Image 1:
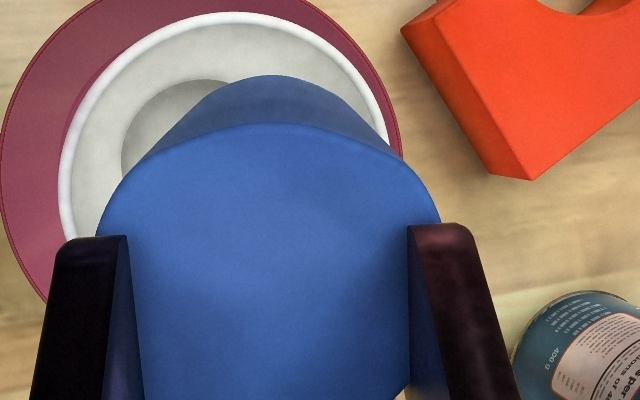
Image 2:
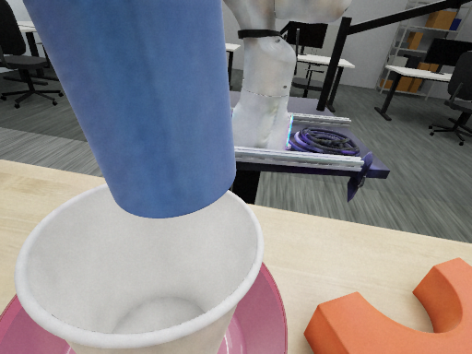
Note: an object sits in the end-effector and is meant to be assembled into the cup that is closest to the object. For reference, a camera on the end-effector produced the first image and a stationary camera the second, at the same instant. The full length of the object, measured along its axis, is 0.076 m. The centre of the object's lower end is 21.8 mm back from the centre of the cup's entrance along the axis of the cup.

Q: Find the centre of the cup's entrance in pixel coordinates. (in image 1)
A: [233, 181]
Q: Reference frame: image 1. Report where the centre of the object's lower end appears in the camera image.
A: [273, 165]
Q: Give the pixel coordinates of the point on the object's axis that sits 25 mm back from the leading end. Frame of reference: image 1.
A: [276, 191]
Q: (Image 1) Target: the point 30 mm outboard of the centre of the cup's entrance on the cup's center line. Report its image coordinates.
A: [251, 194]
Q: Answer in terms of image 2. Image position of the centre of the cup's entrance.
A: [155, 229]
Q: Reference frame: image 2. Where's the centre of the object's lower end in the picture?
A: [176, 176]
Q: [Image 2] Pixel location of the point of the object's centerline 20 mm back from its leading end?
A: [163, 120]
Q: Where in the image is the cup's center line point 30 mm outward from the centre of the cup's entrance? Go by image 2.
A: [151, 157]
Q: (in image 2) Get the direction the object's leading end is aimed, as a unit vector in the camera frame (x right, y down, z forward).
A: [0.05, 0.80, 0.60]
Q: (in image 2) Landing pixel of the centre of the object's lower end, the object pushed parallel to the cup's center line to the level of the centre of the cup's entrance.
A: [176, 225]
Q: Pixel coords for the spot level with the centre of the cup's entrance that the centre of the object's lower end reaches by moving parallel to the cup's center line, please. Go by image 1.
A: [257, 159]
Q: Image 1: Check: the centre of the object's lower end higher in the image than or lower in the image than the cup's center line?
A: Higher
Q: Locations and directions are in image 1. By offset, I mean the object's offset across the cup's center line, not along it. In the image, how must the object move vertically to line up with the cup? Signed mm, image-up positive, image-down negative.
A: -5.1 mm
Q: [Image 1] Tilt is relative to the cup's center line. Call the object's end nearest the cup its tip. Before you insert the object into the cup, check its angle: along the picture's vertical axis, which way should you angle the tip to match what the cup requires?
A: Down
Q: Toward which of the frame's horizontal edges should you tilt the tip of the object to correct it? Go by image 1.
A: Toward the bottom edge
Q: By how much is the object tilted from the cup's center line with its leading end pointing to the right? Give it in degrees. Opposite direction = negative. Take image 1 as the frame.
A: 9
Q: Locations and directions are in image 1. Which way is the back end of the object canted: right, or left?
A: It's canted left.
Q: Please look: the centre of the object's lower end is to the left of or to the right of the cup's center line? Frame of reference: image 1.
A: Right
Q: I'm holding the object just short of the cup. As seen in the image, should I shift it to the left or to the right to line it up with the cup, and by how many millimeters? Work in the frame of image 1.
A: To the left, 5.9 mm
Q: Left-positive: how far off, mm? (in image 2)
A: -7.6 mm
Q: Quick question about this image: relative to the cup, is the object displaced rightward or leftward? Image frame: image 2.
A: It's displaced rightward.
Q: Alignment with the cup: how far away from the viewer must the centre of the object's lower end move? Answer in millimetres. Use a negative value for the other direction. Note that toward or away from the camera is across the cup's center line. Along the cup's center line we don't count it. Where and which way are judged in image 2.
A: -1.7
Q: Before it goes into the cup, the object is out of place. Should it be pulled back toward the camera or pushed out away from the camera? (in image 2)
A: Pulled back
